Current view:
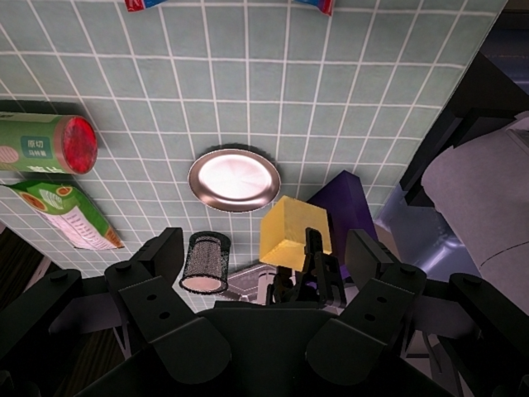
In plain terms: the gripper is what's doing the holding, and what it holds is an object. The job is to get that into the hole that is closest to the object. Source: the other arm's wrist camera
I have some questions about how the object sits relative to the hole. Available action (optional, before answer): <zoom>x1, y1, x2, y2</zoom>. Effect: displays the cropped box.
<zoom>250, 160, 380, 290</zoom>
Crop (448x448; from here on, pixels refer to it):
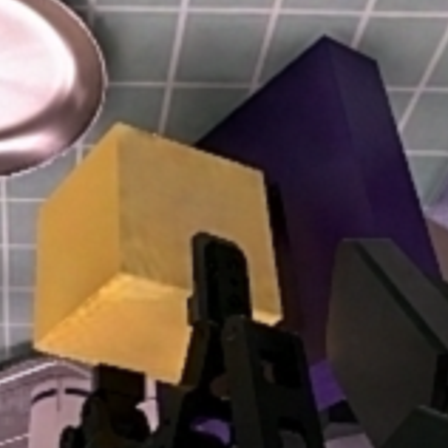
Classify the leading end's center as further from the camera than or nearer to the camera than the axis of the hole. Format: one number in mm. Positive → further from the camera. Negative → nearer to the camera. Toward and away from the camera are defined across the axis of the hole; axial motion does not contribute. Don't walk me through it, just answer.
-2.8
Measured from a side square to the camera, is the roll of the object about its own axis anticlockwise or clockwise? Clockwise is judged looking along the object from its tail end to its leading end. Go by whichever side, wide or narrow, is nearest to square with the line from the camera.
anticlockwise
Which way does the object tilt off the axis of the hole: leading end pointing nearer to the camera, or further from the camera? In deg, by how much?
nearer, 4°
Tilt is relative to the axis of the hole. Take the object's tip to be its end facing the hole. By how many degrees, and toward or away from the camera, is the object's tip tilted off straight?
4 degrees, toward the camera.
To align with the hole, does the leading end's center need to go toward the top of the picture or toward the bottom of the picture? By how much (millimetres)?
down, 1.5 mm
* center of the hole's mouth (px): (231, 287)
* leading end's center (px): (219, 279)
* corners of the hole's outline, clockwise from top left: (173, 256), (277, 179), (306, 326), (186, 394)
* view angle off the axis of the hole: 53°
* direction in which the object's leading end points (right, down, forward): [0.88, 0.31, 0.35]
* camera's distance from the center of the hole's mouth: 41.3 cm
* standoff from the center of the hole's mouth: 9.6 mm
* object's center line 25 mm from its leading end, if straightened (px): (172, 263)
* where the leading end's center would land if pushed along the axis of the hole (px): (236, 285)
